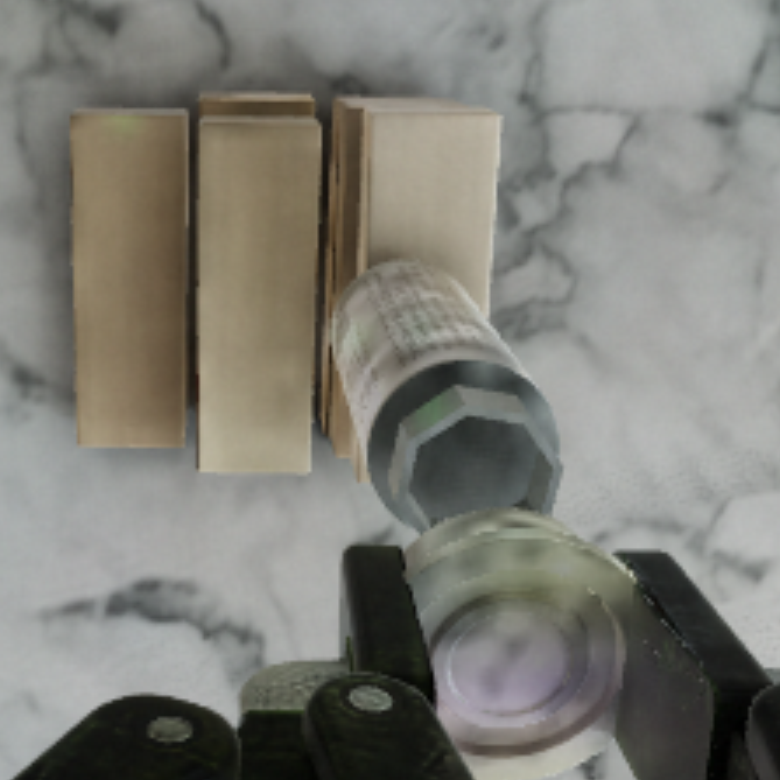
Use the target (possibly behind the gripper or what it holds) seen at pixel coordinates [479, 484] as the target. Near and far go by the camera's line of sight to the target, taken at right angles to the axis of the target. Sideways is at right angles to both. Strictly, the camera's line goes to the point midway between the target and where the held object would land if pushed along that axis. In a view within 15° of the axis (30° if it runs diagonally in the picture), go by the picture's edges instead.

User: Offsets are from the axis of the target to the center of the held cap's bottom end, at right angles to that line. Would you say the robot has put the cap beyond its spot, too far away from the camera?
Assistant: Yes
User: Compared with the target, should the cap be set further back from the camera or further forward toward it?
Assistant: Further forward
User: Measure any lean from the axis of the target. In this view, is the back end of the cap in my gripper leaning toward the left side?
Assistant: Yes
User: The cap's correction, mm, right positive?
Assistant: 5.2 mm
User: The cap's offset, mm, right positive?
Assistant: -5.2 mm
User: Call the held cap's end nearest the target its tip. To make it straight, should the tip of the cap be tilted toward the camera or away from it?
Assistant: The tip should be tilted 7.1° away from the camera.
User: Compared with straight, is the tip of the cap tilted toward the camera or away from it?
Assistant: The tip is tilted 7.1° toward the camera.
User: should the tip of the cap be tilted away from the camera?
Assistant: yes
